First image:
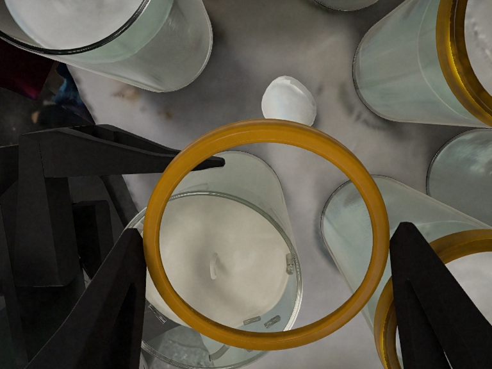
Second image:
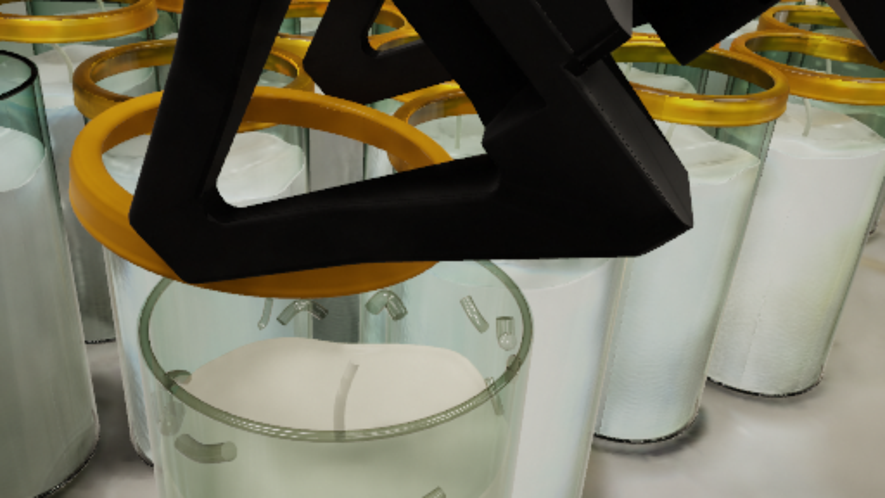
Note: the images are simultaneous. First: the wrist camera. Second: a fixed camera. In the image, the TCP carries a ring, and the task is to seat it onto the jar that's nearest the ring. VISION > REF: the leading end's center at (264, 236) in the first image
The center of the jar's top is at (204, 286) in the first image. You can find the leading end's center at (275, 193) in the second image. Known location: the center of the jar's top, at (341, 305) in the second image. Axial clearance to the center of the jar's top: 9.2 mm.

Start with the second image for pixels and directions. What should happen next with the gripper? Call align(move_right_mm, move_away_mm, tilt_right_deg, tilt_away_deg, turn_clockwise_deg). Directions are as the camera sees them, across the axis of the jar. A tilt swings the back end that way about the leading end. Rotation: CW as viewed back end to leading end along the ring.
align(11.9, -27.7, -6, 2, 0)
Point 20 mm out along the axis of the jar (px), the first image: (195, 314)
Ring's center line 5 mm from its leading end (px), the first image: (264, 243)
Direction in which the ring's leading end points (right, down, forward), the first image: [0.03, -0.29, 0.96]
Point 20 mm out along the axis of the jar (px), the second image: (341, 205)
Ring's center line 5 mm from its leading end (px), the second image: (277, 171)
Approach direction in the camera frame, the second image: [-0.06, 0.88, 0.48]
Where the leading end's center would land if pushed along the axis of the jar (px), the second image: (277, 234)
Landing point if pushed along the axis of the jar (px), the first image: (264, 228)
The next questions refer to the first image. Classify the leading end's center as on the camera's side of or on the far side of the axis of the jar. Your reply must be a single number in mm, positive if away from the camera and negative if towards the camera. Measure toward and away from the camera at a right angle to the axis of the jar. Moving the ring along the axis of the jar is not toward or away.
-25
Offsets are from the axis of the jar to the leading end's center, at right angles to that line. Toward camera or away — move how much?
25 mm away from the camera.
